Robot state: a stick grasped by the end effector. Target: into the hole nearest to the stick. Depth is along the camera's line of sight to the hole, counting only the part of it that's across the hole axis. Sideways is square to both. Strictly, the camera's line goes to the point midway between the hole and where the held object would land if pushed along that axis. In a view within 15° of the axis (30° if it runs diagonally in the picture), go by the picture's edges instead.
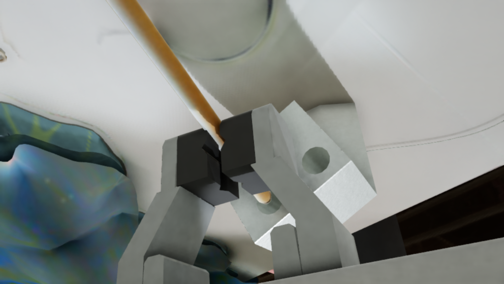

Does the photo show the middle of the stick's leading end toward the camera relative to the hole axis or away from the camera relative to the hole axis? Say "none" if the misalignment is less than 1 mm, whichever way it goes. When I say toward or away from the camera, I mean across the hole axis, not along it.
none
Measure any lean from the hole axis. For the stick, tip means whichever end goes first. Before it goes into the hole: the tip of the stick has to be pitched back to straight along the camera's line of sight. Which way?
Away from the lens
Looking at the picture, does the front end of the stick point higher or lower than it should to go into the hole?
lower
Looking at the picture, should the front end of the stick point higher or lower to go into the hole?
higher
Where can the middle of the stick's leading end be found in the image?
[266, 200]
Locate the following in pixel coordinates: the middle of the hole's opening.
[269, 200]
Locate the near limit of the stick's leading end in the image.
[271, 202]
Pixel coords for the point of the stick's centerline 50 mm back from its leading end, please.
[188, 92]
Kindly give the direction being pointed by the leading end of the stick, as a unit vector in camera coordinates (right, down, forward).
[0.42, 0.64, 0.64]
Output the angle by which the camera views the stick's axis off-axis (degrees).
42.1°
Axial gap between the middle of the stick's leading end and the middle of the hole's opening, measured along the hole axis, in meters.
0.002 m
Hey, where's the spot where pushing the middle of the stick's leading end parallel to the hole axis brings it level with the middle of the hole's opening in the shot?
[269, 201]
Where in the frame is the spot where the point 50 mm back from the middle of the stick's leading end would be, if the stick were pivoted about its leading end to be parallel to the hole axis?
[173, 138]
